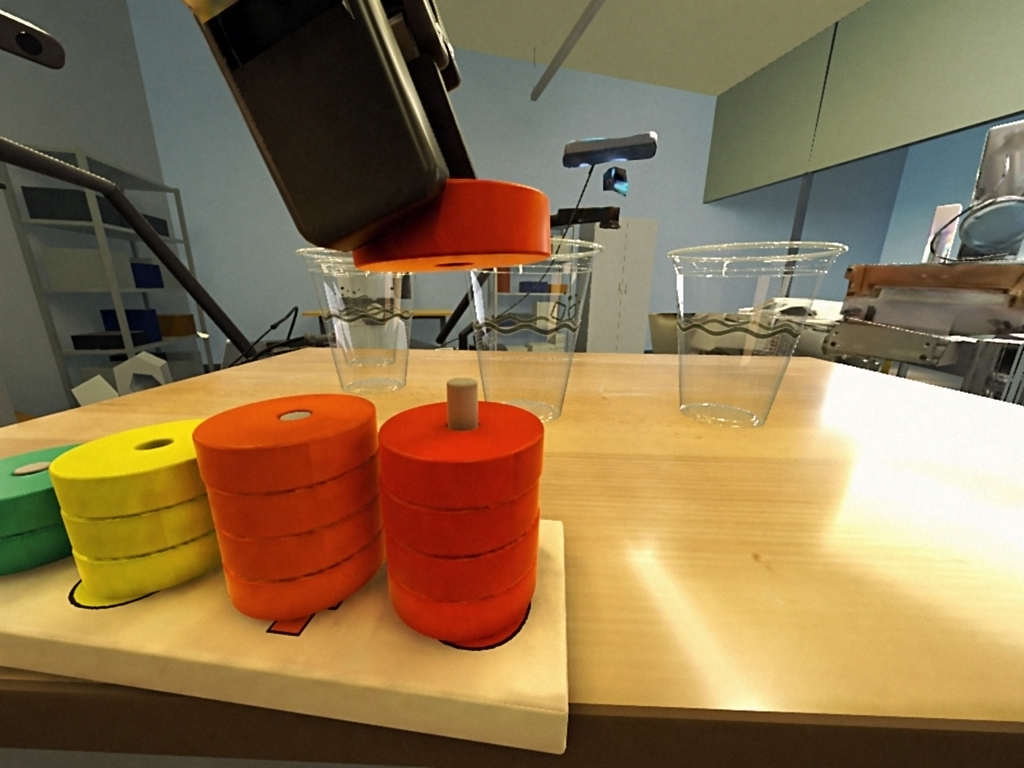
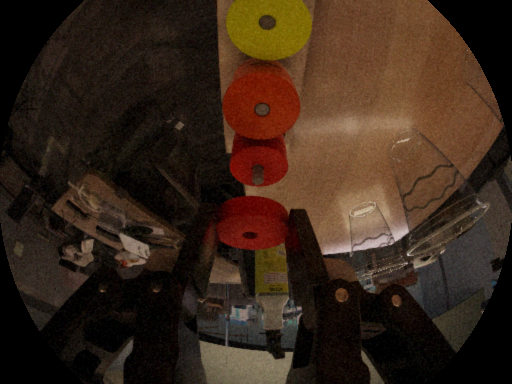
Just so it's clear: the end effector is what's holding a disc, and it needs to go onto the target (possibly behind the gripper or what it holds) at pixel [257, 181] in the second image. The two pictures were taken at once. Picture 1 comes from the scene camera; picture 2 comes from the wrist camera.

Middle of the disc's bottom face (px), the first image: (456, 264)
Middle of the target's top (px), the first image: (462, 380)
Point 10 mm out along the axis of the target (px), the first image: (461, 334)
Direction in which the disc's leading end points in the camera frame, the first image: [0.06, 0.97, 0.25]
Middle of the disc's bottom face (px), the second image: (252, 217)
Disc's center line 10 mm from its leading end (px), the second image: (251, 235)
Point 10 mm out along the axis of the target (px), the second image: (257, 195)
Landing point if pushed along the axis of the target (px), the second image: (253, 181)
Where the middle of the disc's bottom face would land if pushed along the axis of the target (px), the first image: (458, 383)

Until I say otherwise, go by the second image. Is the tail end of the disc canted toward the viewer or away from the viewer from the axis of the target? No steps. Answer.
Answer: Toward

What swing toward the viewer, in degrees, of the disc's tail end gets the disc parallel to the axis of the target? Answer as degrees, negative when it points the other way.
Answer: -5

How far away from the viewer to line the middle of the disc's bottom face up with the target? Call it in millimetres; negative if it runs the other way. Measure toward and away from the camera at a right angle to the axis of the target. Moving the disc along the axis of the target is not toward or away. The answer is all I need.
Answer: 0.0

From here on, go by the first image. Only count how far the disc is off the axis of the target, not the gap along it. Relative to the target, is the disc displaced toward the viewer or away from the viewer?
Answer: Toward the viewer

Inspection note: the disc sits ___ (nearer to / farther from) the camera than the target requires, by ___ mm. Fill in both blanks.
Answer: Nearer to, 2.6 mm
